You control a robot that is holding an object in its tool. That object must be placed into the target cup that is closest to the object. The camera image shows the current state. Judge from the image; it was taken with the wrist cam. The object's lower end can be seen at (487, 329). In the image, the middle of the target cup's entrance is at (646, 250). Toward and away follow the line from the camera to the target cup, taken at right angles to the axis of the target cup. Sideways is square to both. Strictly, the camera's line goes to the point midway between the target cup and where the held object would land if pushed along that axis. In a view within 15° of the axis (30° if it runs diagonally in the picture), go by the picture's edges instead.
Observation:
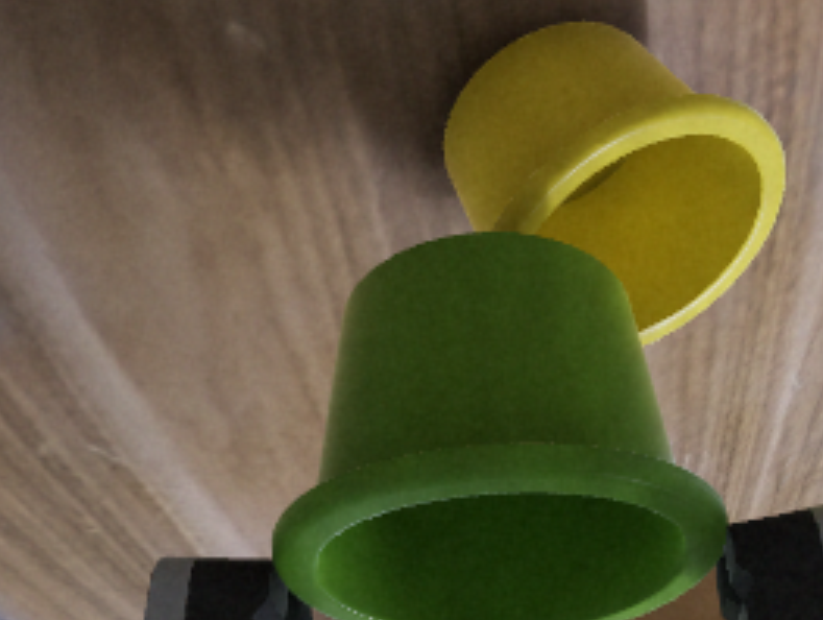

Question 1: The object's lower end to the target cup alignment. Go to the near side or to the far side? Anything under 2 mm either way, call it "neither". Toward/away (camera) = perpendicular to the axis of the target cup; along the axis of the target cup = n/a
Far side

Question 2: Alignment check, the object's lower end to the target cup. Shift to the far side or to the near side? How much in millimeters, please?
Far side, 17.9 mm

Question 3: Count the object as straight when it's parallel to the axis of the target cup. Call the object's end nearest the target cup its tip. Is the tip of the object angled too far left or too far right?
Too far right

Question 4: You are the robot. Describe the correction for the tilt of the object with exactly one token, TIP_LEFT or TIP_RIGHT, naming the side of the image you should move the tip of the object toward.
TIP_LEFT
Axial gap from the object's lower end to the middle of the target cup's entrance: 9.5 mm
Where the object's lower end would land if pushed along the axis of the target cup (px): (462, 281)
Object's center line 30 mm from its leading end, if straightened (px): (583, 510)
